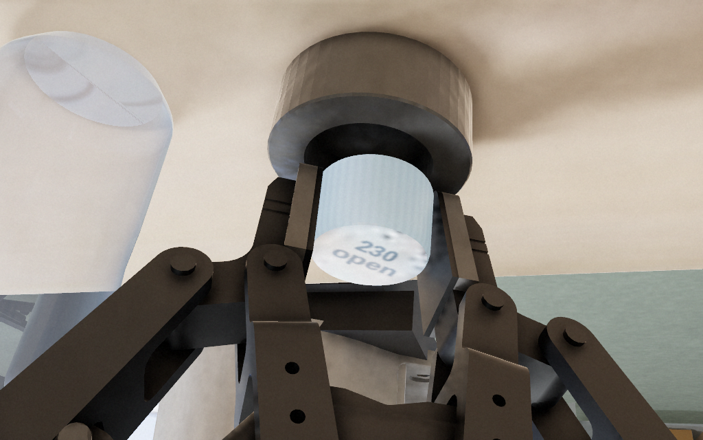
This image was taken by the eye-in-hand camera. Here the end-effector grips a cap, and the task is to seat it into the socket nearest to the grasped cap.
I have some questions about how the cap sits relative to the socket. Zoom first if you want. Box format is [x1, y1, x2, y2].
[260, 90, 500, 330]
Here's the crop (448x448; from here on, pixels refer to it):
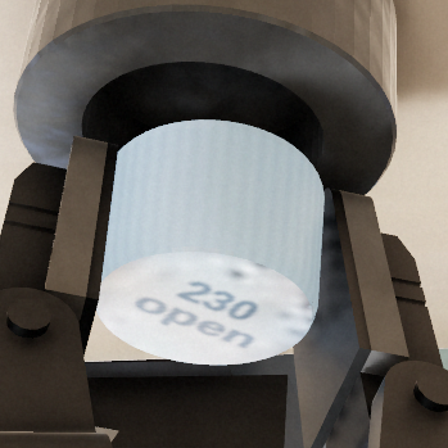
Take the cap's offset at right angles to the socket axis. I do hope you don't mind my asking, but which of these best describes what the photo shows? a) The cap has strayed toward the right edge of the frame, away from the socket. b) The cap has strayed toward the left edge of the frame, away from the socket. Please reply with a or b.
a
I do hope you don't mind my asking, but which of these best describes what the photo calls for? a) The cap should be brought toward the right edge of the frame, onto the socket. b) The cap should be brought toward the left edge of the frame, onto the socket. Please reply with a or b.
b
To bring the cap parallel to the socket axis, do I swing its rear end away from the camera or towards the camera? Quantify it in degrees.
4° away
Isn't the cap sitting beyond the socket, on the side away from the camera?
Yes
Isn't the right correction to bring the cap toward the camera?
Yes
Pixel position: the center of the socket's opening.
(202, 141)
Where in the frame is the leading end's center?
(213, 189)
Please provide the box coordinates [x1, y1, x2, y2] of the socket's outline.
[82, 61, 324, 206]
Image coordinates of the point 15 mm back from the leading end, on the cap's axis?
(206, 270)
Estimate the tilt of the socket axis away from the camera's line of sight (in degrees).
54
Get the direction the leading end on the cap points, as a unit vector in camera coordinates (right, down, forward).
[0.09, -0.82, 0.56]
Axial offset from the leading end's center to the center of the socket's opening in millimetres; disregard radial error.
3.0 mm
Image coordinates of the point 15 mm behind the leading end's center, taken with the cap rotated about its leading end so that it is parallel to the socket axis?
(205, 274)
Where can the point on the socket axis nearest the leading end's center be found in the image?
(200, 158)
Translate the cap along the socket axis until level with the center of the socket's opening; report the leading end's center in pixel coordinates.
(215, 173)
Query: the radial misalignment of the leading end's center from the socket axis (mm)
8.5
